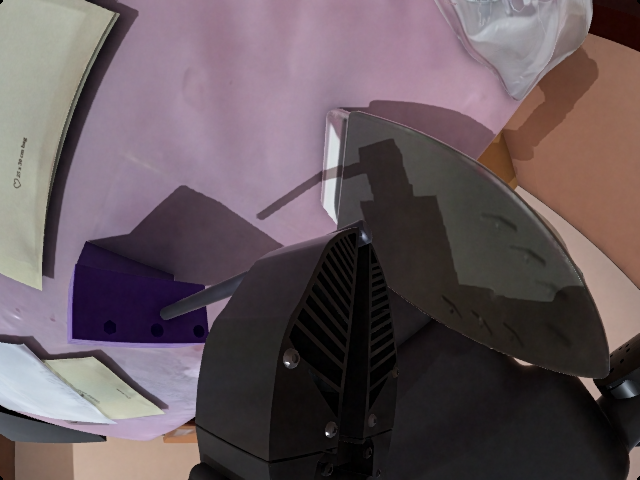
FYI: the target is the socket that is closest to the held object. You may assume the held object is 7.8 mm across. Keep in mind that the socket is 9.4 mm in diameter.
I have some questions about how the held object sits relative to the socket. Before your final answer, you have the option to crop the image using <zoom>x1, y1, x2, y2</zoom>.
<zoom>110, 270, 210, 370</zoom>
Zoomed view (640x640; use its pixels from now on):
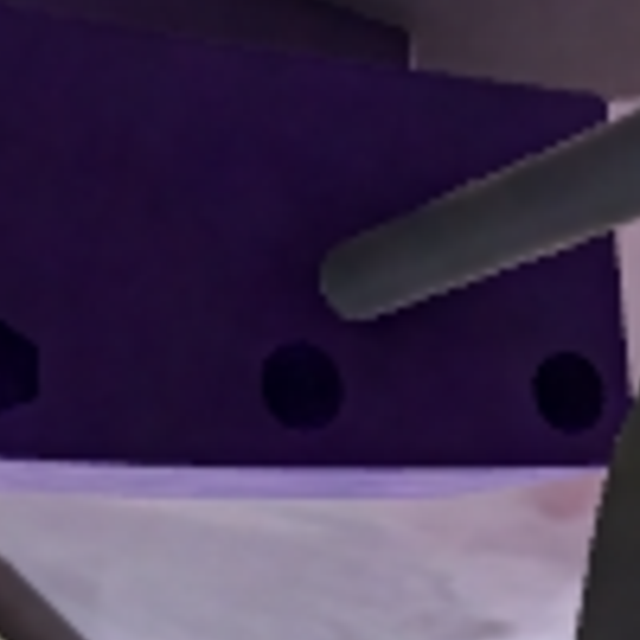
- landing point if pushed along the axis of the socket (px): (319, 294)
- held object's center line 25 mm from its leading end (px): (459, 237)
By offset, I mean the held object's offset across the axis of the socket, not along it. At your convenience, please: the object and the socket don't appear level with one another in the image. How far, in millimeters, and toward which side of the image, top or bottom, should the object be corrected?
Toward the bottom, 8.3 mm
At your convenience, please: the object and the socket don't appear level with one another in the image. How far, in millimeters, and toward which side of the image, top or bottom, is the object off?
Toward the top, 8.3 mm
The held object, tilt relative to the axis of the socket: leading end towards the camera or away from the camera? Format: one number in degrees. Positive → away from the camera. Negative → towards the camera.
-1
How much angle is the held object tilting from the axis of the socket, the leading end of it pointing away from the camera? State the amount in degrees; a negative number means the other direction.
-1
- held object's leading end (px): (351, 281)
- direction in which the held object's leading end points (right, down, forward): [-0.81, 0.36, 0.47]
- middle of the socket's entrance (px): (302, 386)
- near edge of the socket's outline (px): (263, 400)
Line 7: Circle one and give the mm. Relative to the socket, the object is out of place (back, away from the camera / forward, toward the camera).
Back, away from the camera, 5.9 mm
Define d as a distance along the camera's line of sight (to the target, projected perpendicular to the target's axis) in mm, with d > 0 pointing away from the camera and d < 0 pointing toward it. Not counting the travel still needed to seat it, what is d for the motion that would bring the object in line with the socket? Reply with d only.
-5.9
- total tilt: 1°
